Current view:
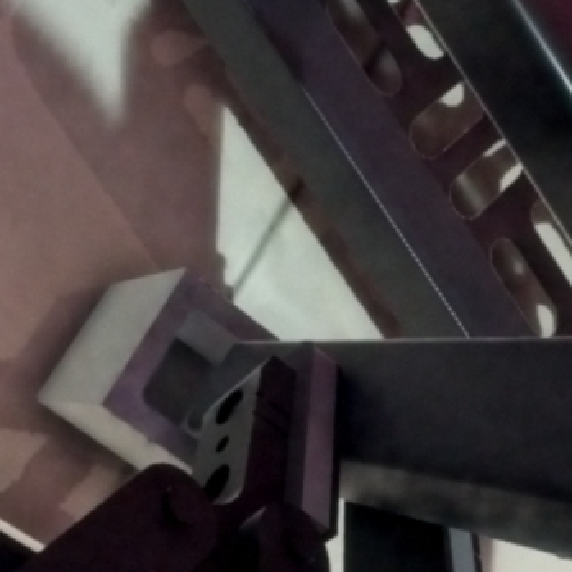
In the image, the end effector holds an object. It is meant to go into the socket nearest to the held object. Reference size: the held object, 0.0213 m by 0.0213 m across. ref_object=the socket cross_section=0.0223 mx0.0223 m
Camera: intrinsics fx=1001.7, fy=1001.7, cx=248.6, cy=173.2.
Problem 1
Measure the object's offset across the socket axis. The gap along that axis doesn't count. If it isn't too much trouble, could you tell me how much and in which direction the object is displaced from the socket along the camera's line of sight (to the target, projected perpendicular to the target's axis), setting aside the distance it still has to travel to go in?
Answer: 8.8 mm away from the camera

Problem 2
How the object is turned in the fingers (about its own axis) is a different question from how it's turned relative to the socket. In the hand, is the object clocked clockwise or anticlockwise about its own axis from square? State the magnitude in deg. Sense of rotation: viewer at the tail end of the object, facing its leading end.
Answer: 0°

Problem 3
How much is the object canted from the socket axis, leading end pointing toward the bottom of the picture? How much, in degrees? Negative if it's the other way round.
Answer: -1

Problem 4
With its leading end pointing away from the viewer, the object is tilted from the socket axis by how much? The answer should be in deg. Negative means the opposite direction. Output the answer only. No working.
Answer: +1
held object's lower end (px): (249, 408)
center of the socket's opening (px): (207, 380)
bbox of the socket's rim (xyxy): [137, 305, 273, 457]
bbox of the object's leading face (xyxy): [183, 336, 311, 481]
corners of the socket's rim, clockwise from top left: (194, 305), (273, 364), (221, 457), (137, 397)
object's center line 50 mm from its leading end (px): (381, 425)
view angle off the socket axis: 24°
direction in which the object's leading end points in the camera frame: [-0.43, 0.15, 0.89]
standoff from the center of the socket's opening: 2.3 mm
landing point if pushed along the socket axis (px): (244, 408)
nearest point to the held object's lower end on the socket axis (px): (212, 380)
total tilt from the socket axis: 1°
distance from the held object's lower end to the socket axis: 10.3 mm
